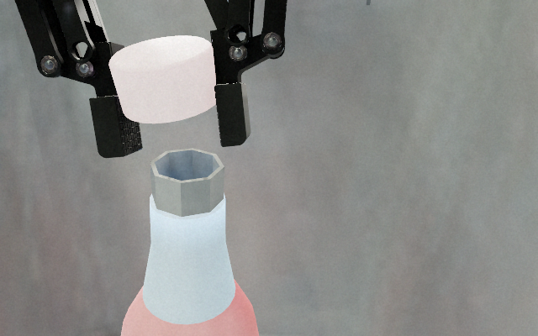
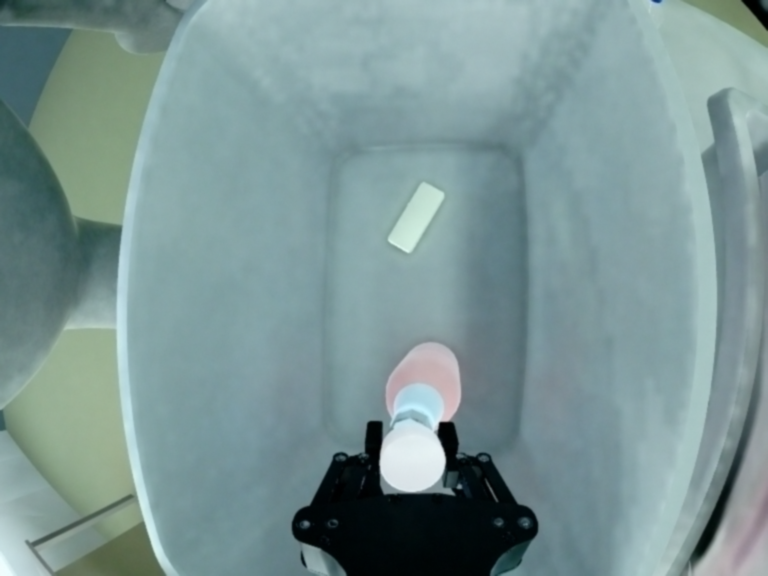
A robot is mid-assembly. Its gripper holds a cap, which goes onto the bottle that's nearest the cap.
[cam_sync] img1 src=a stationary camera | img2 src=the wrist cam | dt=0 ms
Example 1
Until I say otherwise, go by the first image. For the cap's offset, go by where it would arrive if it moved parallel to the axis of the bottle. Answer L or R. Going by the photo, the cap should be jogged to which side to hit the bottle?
R

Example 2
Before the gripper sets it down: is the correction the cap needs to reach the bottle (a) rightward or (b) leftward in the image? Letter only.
a

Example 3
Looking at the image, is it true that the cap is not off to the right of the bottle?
Yes

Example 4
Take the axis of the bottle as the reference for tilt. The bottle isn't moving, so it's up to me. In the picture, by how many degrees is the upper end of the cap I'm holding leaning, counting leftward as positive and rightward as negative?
10.3°

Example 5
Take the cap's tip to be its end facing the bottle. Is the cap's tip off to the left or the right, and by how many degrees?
The right, 10.3°

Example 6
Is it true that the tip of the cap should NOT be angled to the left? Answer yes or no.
no

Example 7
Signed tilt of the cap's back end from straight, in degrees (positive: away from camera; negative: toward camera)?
-2.1°

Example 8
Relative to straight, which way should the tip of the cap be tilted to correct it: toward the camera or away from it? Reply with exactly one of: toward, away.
toward
